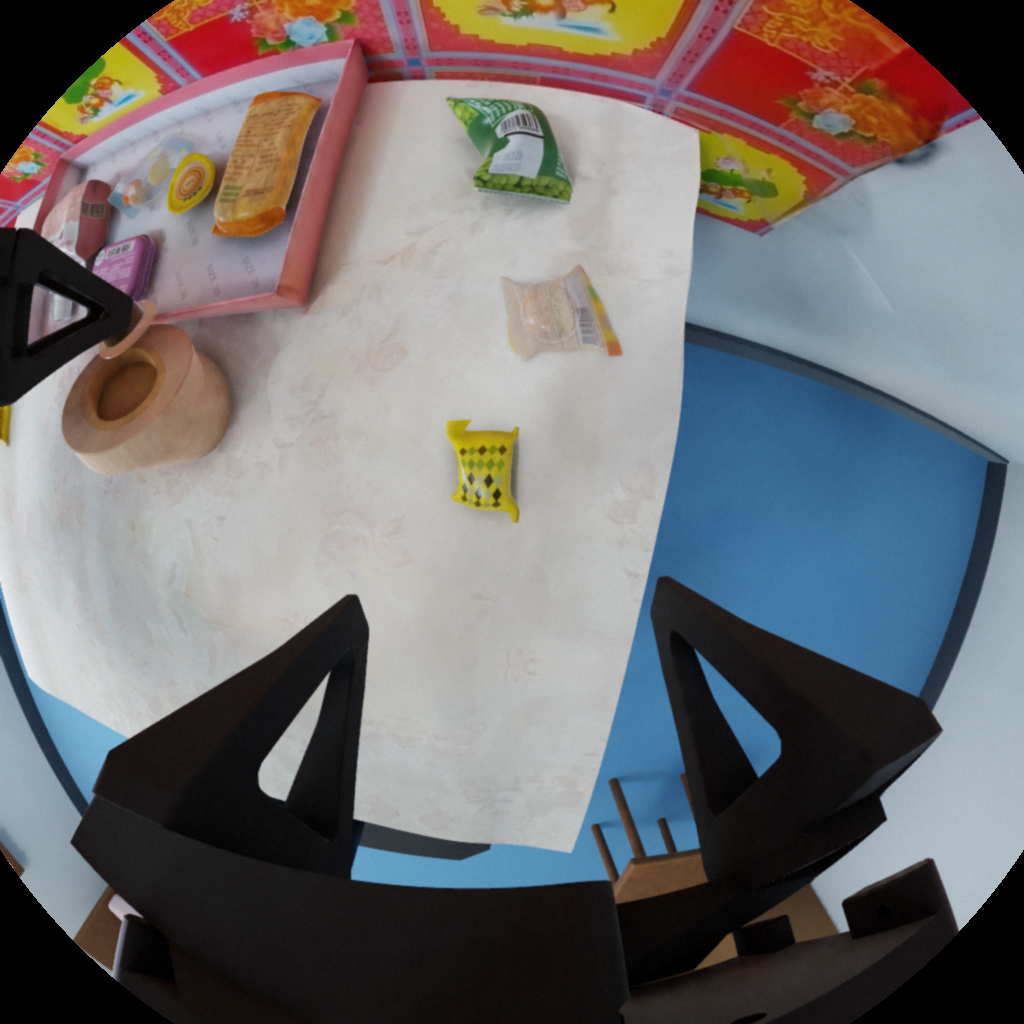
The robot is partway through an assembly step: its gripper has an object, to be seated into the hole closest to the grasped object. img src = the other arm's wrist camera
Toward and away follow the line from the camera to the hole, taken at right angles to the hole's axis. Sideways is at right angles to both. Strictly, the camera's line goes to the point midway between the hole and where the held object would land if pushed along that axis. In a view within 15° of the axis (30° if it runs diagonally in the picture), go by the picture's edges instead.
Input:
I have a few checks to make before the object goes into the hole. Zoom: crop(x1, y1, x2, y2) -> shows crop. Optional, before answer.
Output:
crop(0, 210, 250, 460)
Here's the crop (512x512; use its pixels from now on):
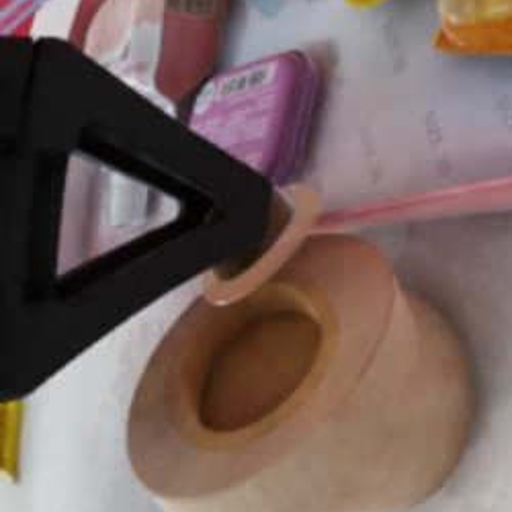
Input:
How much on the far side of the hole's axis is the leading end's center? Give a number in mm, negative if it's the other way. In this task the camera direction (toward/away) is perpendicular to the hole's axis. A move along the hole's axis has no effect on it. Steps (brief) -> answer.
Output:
Leading end at [262, 241], hole at [249, 351]
Gap along the axis ≈ 10.4 mm
Pushed straight in, it lands at [276, 269]
Its miss has a component of 47.6 px away from the camera
Scale that way ≈ 1.98 px/mm
Offset = 47.6 / 1.98 = 24.0 mm
Answer: +24.0
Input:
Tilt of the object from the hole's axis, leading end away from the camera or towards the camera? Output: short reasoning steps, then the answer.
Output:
If it were straight, the object would be seen about 61° from end-on
It's seen about 70° from end-on
Its back end leans 70 - 61 = 9° away from the camera, so its leading end points towards the camera
Answer: towards
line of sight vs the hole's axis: 56 degrees
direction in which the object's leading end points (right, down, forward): [0.00, 0.41, 0.91]
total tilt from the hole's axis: 13 degrees
